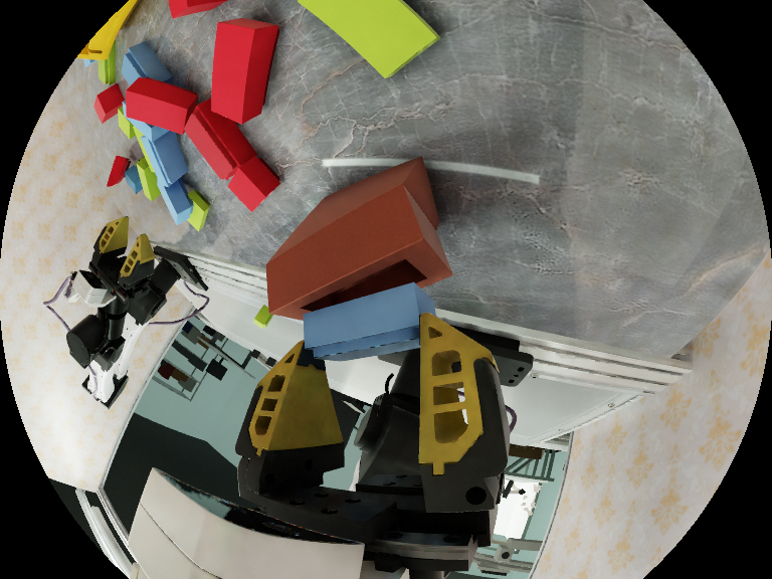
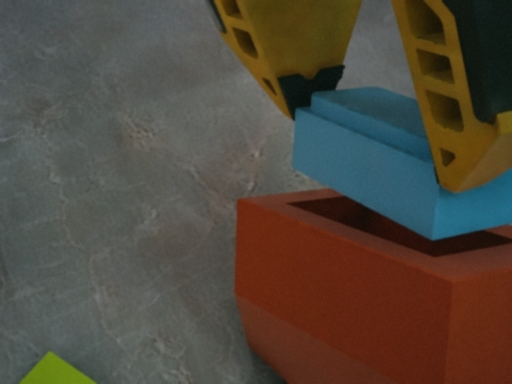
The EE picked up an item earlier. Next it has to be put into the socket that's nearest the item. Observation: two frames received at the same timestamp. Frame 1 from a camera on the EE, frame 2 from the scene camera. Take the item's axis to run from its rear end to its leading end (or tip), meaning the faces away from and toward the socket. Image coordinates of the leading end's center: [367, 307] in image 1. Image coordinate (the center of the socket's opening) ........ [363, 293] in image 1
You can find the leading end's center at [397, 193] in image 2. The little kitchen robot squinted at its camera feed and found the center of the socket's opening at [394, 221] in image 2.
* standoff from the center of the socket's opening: 8.2 mm
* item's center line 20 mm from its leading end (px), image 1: [371, 344]
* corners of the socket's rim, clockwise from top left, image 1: [299, 308], [405, 258], [427, 278], [335, 317]
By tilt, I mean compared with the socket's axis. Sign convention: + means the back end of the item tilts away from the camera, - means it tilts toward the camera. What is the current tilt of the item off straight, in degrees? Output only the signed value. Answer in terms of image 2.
-7
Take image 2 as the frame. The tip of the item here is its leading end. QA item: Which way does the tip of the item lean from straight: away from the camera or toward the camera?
The tip leans 7° away from the camera.
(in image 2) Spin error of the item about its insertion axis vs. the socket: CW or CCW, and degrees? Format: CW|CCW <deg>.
CW 2
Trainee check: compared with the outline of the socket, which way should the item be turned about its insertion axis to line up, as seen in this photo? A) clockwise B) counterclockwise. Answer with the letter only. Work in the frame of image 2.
B
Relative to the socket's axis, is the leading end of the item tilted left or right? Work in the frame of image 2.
left
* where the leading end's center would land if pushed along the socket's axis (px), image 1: [364, 293]
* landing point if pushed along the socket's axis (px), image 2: [395, 220]
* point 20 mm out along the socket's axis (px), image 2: [399, 153]
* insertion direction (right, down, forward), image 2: [-0.04, 0.98, 0.22]
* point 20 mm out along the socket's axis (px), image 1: [371, 328]
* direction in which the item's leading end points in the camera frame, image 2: [-0.05, 0.94, 0.34]
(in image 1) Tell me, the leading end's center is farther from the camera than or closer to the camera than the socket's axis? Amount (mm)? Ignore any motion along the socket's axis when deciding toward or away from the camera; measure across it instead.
farther, 0.3 mm
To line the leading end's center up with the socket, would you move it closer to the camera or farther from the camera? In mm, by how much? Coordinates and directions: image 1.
closer, 0.3 mm
